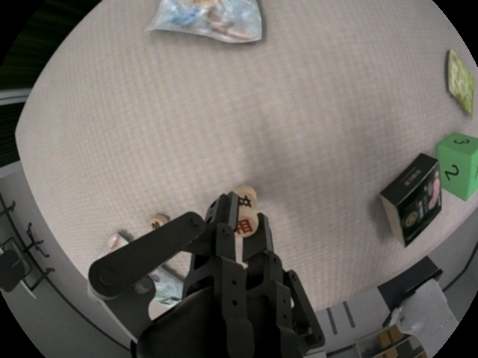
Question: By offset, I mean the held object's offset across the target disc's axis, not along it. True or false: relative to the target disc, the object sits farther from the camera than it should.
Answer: False
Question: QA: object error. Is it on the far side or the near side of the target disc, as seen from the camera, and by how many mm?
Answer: Near side, 4.4 mm
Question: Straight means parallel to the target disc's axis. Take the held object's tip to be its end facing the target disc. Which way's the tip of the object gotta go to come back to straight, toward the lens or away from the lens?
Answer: Away
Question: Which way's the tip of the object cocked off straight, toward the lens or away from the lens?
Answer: Toward
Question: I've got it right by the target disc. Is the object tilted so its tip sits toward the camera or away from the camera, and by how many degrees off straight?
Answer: Tip toward the camera, 10°
